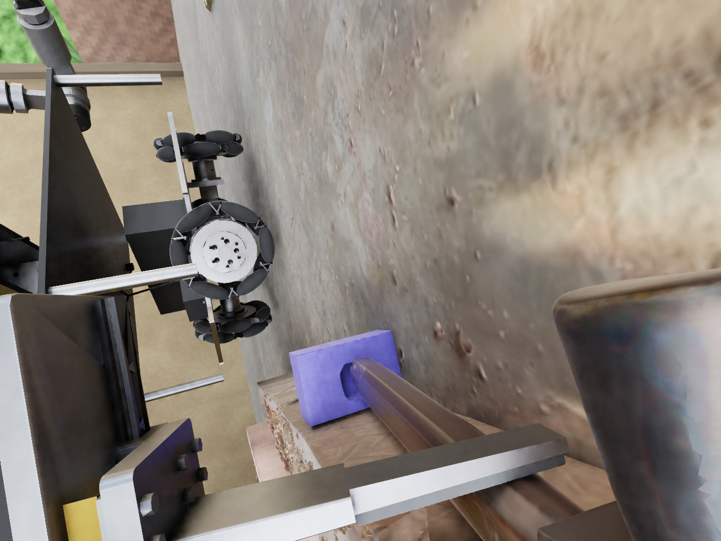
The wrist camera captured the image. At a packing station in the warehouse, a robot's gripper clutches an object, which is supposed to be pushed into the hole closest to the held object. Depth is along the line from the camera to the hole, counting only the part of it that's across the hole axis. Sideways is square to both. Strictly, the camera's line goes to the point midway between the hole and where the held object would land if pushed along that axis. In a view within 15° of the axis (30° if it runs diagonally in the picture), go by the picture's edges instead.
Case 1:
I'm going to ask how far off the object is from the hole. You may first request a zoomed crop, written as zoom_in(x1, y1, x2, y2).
zoom_in(340, 290, 470, 420)
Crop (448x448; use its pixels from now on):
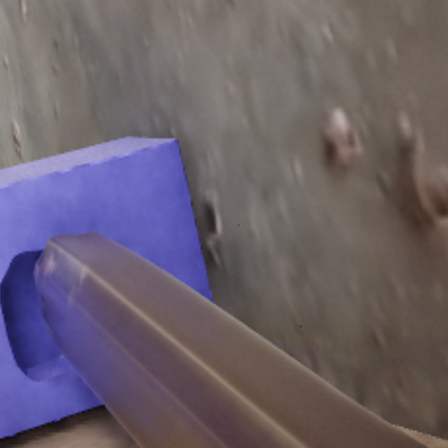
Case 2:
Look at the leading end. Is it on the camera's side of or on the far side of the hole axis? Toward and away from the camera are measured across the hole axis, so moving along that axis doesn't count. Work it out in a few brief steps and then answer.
Leading end at (81, 290), hole at (48, 311)
Gap along the axis ≈ 2.1 mm
Pushed straight in, it lands at (78, 289)
Its miss has a component of 19.9 px away from the camera
Scale that way ≈ 3.87 px/mm
Offset = 19.9 / 3.87 = 5.1 mm
Final answer: Far side
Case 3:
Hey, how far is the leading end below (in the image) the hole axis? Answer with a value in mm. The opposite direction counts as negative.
-7.4
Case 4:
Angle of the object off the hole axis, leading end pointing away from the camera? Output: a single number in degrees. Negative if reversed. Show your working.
Leading end at (81, 290)
50 mm back along its center line: (124, 328)
If it were straight, that would be at (162, 319)
The difference has a component of 31.6 px towards the camera
At about 4.44 px/mm, that's 31.6 / 4.44 = 7.1 mm
Its tail end leans asin(7.1 / 50) = 8° that way, so its leading end points away from the camera
Final answer: 8
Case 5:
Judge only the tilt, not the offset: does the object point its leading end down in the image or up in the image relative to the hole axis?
Up
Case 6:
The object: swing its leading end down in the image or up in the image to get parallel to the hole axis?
Down
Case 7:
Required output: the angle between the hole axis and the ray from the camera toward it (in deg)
20
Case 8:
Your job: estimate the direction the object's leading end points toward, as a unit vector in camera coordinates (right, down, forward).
[-0.17, 0.09, 0.98]
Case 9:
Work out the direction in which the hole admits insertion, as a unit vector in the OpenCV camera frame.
[-0.33, 0.12, 0.94]
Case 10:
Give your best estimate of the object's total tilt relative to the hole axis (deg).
10
